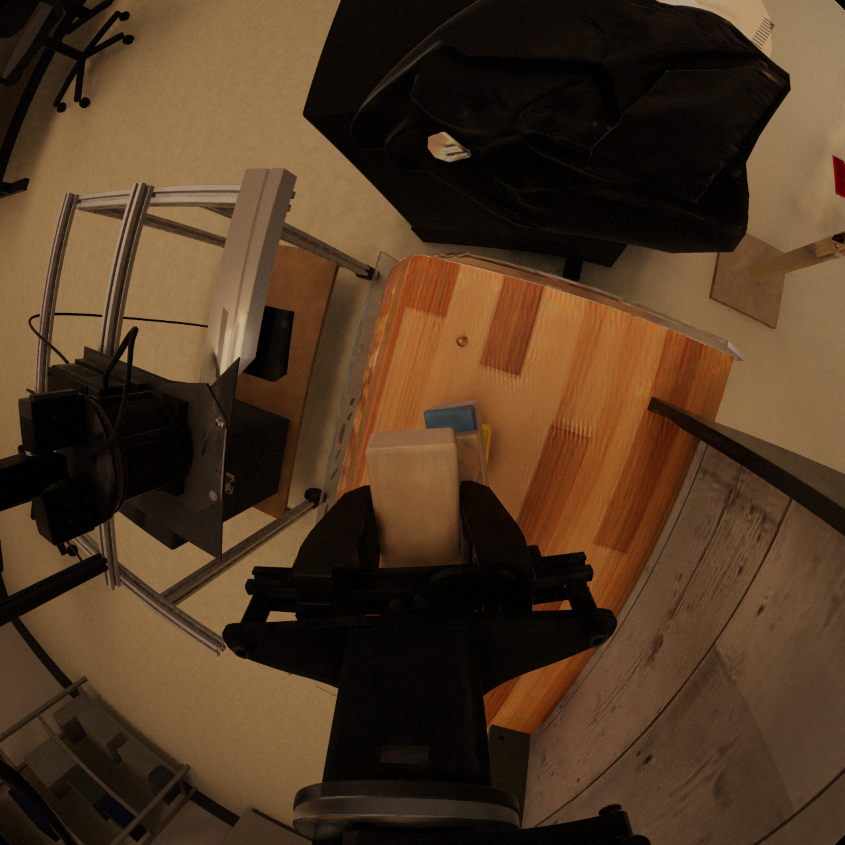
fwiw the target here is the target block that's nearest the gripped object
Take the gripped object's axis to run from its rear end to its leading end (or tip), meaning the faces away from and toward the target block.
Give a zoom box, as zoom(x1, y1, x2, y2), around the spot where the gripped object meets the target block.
zoom(310, 360, 540, 590)
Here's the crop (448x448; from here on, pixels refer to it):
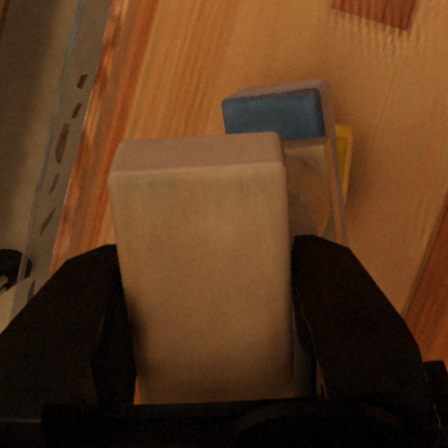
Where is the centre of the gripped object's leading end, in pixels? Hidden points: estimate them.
[211, 280]
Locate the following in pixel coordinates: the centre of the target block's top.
[256, 234]
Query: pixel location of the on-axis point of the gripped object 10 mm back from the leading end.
[210, 311]
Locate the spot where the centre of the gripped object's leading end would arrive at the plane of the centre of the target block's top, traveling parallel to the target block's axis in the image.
[254, 223]
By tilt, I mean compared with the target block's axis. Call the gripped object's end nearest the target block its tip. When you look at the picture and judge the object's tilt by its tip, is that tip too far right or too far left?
The tip is too far left.
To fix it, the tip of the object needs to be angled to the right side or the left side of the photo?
It needs to be angled to the right side.
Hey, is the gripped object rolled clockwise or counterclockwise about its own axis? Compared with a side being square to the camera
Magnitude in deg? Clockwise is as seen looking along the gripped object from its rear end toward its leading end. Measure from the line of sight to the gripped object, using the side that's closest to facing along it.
5 degrees counterclockwise
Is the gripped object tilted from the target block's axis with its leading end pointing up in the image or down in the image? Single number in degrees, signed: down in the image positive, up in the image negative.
-13
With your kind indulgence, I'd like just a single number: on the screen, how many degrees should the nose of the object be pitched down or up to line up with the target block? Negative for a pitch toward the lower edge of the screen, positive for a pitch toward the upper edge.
-13°
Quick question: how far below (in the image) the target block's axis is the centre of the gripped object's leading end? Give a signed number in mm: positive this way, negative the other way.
-3
